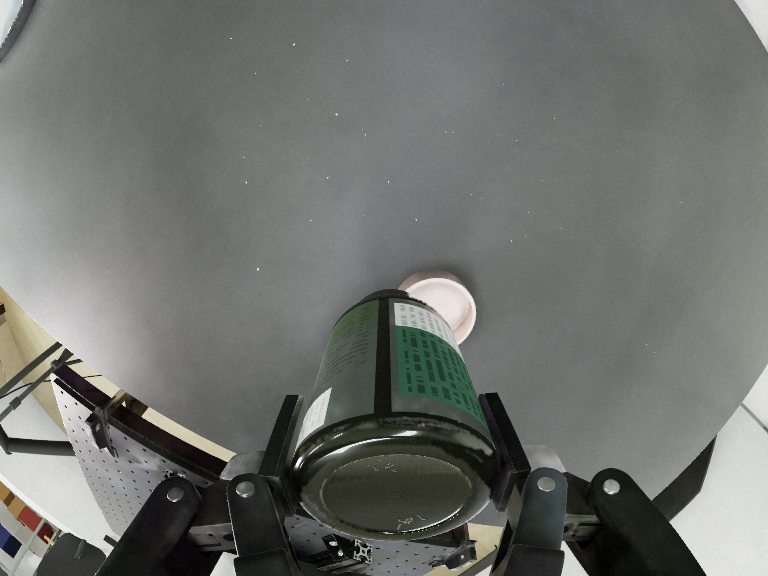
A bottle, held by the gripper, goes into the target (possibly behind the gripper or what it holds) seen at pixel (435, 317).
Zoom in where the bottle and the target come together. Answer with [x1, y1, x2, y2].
[190, 150, 610, 570]
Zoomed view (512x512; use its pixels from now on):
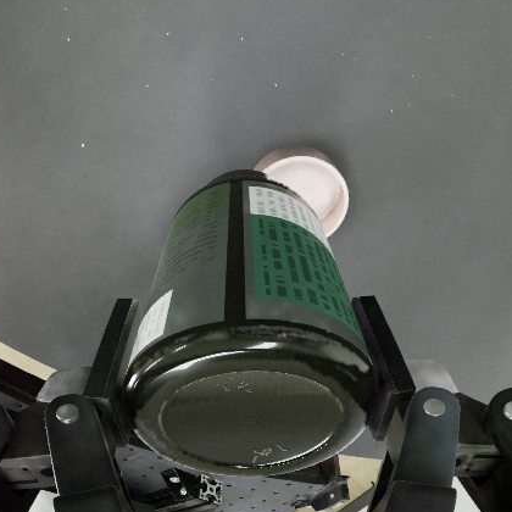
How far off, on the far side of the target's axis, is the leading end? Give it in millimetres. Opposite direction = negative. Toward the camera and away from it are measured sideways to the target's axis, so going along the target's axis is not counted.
-7.9
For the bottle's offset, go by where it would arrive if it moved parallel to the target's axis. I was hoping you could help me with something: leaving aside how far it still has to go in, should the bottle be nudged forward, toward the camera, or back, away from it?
back
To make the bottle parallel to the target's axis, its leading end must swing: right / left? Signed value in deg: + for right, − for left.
1
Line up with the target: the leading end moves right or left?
right
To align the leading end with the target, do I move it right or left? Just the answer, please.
right
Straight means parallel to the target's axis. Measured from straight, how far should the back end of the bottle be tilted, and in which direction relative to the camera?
2°, away from the camera
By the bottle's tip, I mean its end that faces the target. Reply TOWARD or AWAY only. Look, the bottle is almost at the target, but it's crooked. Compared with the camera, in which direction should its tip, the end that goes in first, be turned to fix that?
TOWARD
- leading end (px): [244, 216]
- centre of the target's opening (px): [298, 204]
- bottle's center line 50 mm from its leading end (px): [246, 279]
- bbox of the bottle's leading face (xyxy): [194, 169, 295, 259]
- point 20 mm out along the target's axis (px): [304, 223]
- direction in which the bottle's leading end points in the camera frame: [0.00, -0.35, 0.94]
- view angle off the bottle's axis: 27°
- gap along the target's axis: 18.9 mm
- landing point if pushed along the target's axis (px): [244, 199]
